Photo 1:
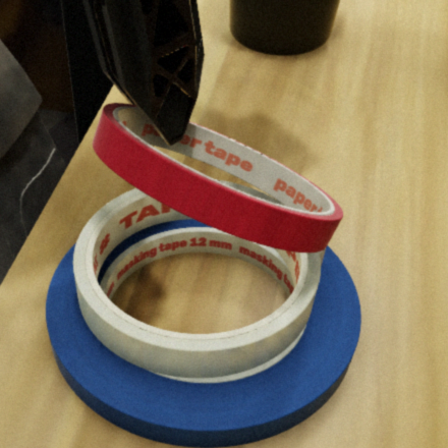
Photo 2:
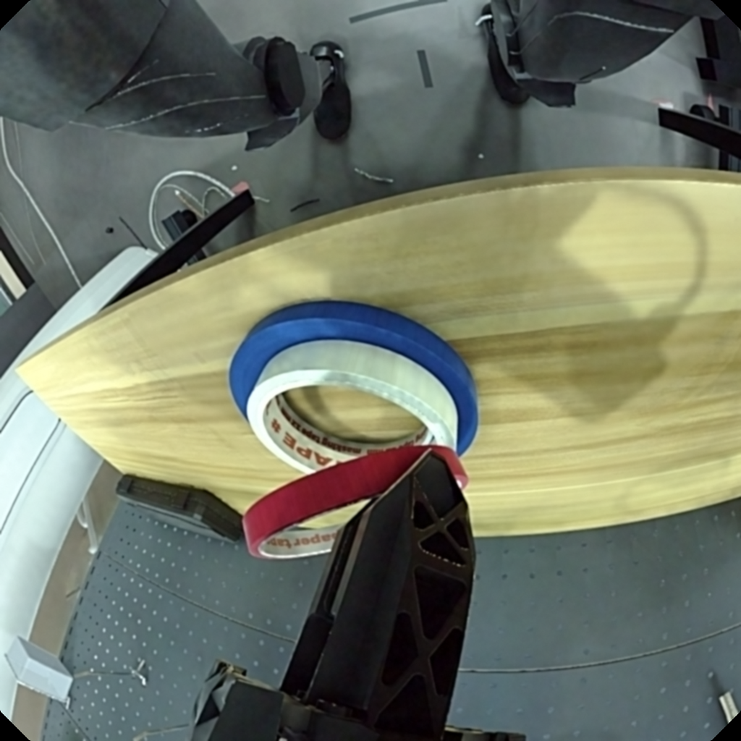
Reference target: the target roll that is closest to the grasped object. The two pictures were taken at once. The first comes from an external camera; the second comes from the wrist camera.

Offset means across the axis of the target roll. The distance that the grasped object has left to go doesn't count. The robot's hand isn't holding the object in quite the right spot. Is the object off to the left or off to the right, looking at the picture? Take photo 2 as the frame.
It's off to the right.

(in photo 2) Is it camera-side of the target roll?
Yes.

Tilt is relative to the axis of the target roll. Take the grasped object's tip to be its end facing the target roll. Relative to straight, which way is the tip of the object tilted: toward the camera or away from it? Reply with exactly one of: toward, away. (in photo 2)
toward

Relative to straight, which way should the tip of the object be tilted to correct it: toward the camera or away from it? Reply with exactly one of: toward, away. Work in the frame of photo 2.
away

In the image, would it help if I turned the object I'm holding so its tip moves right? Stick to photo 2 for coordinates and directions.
Yes

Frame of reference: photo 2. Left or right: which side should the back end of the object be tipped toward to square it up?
Left
